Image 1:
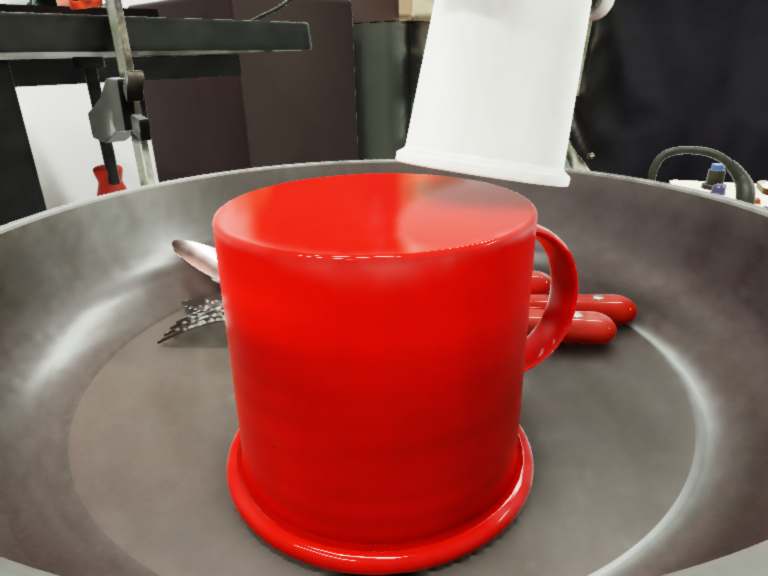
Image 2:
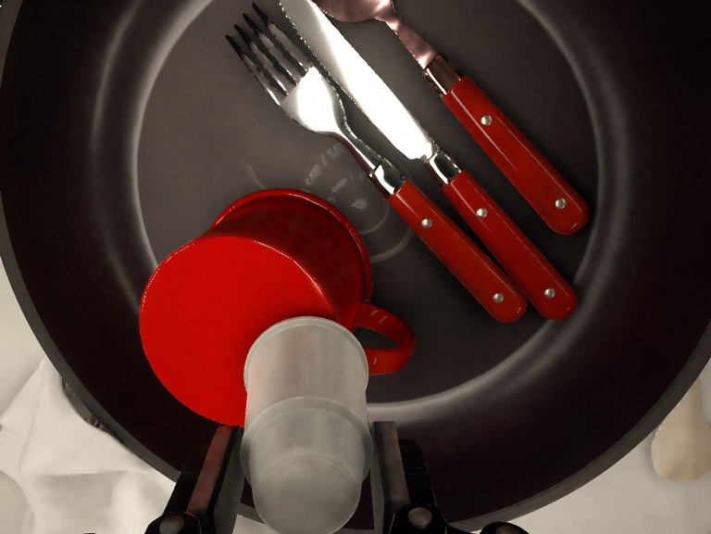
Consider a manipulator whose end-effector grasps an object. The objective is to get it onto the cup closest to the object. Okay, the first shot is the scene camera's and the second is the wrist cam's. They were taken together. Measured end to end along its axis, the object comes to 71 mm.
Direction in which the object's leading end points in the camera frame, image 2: [-0.08, -0.29, 0.95]
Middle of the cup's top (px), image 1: [375, 203]
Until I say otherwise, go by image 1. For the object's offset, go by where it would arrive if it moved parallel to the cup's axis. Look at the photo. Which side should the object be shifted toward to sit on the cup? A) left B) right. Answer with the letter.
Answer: A
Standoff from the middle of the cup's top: 5.1 mm
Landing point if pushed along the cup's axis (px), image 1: [479, 191]
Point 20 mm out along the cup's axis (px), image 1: [373, 123]
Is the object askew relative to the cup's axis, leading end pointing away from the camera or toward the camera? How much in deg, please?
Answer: 9° toward
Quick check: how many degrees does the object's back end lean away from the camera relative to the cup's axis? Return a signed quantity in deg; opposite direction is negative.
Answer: +9
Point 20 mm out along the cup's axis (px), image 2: [218, 360]
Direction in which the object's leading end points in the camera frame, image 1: [-0.14, 0.96, 0.25]
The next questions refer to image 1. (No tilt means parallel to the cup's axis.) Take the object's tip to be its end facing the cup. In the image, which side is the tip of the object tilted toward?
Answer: Left
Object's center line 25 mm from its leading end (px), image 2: [306, 408]
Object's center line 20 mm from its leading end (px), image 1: [494, 96]
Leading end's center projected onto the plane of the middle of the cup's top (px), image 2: [309, 366]
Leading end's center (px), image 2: [306, 372]
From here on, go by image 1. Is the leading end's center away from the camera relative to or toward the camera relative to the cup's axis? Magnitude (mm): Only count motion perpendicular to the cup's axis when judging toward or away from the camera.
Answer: 13.1 mm away
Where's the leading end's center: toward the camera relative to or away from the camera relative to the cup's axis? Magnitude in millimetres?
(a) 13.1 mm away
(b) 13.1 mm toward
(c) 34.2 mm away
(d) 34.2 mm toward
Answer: a
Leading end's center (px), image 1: [480, 173]
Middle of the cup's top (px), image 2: [237, 337]
